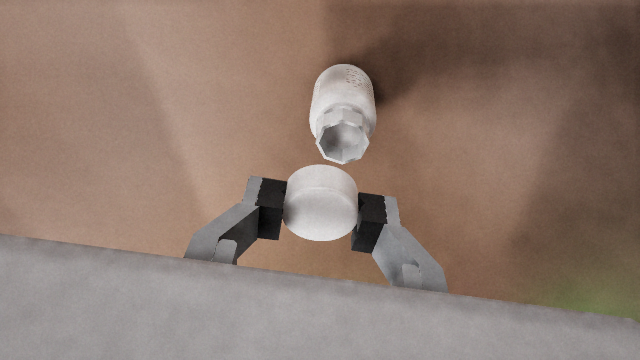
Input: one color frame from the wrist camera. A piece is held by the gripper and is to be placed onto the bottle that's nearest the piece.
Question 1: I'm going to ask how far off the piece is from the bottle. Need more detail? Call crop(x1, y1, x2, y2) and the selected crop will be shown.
crop(260, 100, 430, 270)
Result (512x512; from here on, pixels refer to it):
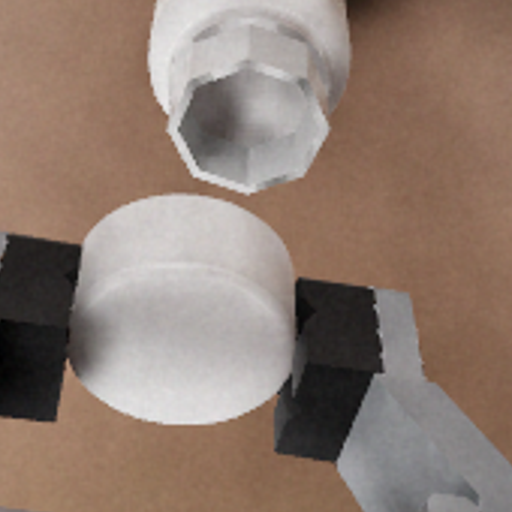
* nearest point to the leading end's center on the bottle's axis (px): (245, 242)
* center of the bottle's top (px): (248, 130)

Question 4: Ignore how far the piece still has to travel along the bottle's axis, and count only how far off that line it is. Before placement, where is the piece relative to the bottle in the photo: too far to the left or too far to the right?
It's too far to the left.

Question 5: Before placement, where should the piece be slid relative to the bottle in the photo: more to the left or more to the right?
It should be slid more to the right.
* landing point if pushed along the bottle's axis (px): (194, 163)

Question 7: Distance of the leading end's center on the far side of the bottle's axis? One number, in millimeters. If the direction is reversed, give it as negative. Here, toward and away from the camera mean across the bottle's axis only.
6.7
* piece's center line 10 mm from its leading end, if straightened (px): (180, 328)
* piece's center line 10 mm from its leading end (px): (181, 330)
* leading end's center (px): (184, 277)
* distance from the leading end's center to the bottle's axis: 10.4 mm
